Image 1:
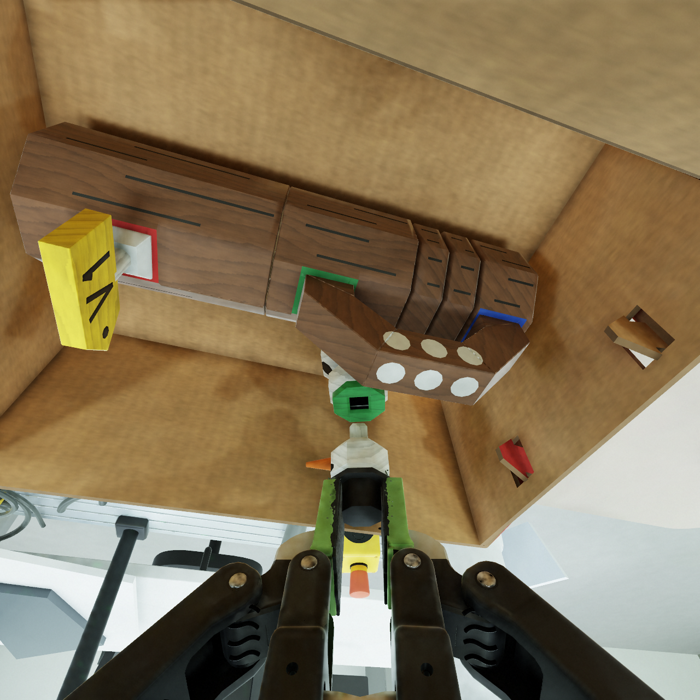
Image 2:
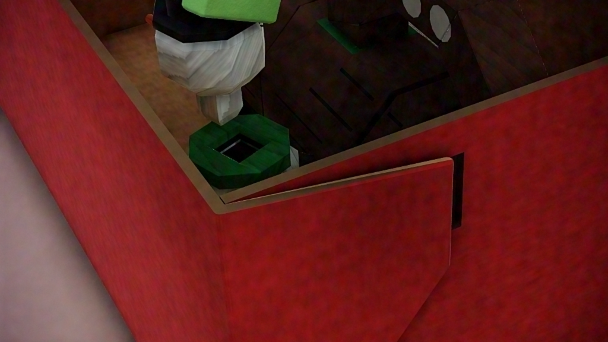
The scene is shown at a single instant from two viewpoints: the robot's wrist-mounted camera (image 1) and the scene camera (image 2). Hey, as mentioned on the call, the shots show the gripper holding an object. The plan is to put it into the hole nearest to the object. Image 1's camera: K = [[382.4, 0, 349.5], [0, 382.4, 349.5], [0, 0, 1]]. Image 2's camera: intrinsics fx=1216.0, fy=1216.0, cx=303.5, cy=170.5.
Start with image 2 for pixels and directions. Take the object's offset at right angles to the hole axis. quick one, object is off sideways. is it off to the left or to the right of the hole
to the left
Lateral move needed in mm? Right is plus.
3.4 mm
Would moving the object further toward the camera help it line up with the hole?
No
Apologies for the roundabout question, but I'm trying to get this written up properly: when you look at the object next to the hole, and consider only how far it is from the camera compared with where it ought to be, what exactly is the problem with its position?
It's too close to the camera
